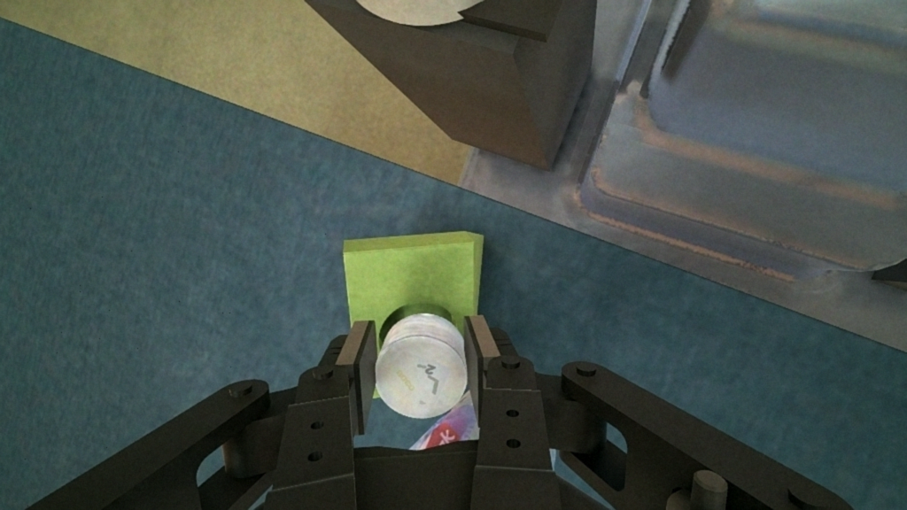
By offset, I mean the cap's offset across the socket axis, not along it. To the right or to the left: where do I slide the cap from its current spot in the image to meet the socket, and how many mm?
To the left, 0.8 mm

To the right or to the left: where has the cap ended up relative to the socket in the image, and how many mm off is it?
To the right, 0.8 mm

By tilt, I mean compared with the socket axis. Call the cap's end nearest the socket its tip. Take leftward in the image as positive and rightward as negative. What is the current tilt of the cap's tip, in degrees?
-11.1°

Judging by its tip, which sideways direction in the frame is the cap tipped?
Right

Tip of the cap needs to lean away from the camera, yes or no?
No

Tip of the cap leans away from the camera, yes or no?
Yes

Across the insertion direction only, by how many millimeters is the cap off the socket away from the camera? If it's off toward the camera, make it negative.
-1.6 mm

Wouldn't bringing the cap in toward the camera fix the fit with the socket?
No
